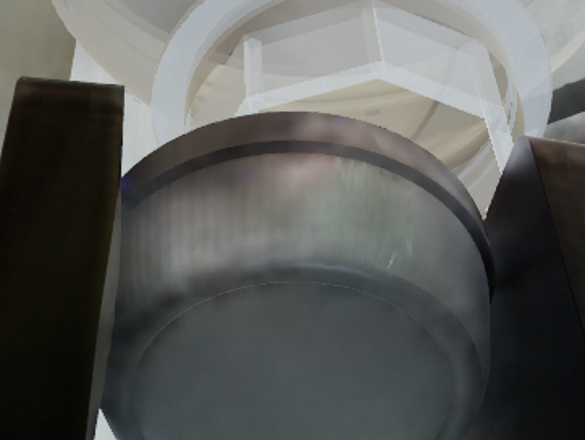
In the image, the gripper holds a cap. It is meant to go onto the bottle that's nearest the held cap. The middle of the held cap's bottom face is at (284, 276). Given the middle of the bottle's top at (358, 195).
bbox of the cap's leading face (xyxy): [83, 110, 488, 413]
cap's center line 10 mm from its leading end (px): (290, 383)
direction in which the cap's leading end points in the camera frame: [0.03, -0.58, 0.82]
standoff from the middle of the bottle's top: 3.7 mm
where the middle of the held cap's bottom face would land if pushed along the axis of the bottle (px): (282, 239)
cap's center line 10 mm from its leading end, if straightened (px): (289, 390)
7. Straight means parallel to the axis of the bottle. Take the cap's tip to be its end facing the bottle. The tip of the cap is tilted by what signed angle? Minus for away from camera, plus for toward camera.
-4°
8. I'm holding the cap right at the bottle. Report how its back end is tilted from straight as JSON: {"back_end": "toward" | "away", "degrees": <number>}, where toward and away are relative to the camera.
{"back_end": "toward", "degrees": 4}
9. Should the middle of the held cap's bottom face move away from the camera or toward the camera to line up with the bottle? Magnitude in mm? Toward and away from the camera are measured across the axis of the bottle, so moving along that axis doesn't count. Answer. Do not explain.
toward, 4.0 mm
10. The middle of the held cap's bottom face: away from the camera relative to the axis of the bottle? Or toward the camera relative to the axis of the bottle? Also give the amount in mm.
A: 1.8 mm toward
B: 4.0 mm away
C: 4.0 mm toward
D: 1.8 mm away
B
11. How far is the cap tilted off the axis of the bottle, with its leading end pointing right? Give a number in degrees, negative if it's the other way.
-1
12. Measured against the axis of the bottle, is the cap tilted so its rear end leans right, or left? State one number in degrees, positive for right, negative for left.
1
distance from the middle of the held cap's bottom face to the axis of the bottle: 7.0 mm
